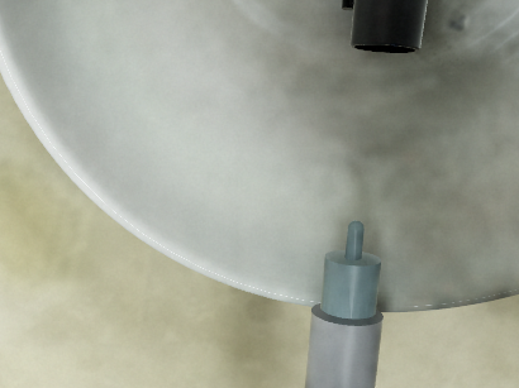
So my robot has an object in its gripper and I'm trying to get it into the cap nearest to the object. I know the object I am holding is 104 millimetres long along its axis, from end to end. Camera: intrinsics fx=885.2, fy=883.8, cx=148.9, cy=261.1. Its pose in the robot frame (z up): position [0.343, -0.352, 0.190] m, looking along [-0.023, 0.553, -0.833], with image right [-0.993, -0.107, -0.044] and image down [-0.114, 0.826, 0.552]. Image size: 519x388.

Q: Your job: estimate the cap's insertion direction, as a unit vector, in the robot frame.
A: [0.03, -0.90, -0.44]

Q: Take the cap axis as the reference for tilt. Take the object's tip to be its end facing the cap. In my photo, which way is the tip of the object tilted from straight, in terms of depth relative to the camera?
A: Toward the camera

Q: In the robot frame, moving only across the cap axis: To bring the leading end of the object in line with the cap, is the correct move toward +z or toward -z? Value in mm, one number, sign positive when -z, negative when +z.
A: 12.6

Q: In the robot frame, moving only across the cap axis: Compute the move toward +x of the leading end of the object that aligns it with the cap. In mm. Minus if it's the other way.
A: -4.8

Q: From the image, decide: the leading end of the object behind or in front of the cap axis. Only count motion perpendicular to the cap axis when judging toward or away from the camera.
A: in front

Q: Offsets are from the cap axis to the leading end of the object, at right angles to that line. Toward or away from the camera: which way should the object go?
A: Away from the camera

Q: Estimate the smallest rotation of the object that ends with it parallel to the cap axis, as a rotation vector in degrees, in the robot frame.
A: [9, 2, -3]

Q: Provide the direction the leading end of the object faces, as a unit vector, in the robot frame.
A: [0.09, -0.95, -0.28]

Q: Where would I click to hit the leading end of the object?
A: (356, 220)

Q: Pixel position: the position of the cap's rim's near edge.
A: (385, 44)

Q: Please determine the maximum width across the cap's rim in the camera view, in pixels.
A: 62

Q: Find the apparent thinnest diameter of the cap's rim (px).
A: 7

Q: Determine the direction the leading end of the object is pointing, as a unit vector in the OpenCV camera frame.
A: [0.03, -0.96, -0.29]

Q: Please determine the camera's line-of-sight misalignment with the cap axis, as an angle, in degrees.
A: 83

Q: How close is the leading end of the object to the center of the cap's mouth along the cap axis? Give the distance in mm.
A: 30.2 mm

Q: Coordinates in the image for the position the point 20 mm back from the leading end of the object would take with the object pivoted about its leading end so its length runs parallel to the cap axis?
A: (343, 336)

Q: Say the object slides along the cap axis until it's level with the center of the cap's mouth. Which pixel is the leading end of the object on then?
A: (378, 37)

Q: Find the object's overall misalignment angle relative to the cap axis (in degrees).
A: 10
